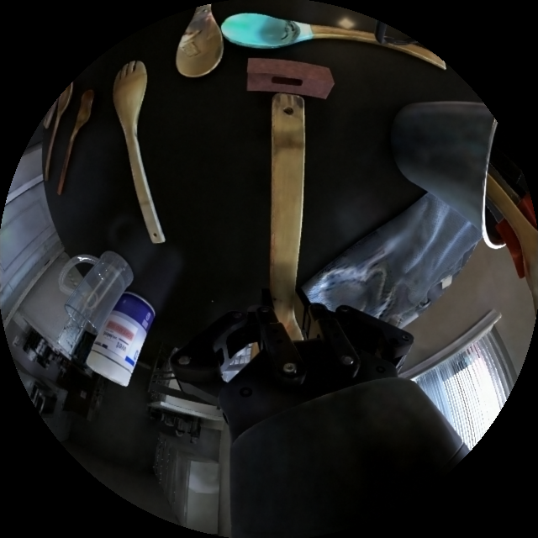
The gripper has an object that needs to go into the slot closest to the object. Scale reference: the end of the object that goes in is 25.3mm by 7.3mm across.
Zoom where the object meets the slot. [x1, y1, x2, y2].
[170, 70, 340, 240]
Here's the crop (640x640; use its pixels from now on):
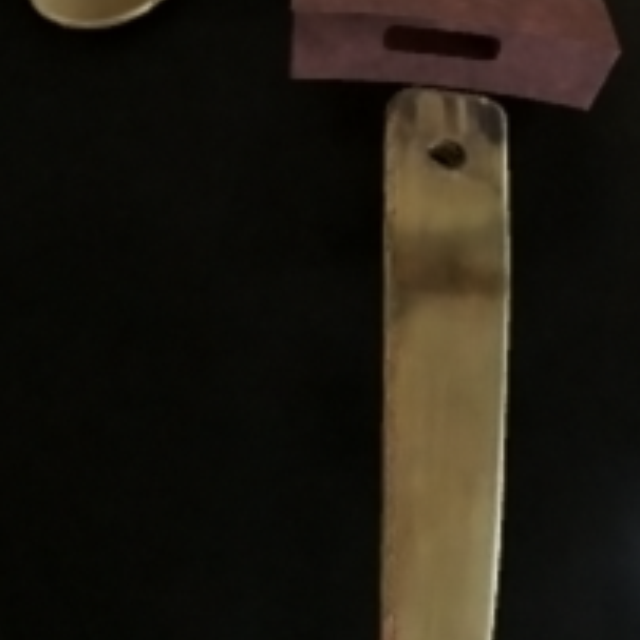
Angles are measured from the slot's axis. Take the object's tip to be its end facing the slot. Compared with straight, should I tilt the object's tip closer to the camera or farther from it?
Farther from the camera.
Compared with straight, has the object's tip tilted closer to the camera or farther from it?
Closer to the camera.
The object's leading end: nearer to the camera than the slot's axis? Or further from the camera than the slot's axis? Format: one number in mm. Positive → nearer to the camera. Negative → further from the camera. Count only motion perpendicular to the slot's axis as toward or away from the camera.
0
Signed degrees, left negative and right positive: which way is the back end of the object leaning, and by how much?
-4°
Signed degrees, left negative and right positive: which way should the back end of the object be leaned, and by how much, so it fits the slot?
+4°
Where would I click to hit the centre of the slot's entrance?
(442, 42)
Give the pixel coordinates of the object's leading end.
(447, 95)
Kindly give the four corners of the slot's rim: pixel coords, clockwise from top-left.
(384, 24), (505, 38), (496, 62), (380, 50)
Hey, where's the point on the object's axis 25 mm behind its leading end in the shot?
(446, 189)
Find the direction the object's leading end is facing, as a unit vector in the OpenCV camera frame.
[0.02, -0.94, -0.34]
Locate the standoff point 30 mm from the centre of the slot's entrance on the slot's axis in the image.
(451, 122)
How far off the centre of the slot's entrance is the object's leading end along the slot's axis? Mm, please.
21 mm
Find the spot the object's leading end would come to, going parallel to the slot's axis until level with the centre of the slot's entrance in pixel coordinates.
(441, 43)
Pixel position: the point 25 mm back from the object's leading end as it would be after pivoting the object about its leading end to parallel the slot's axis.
(455, 173)
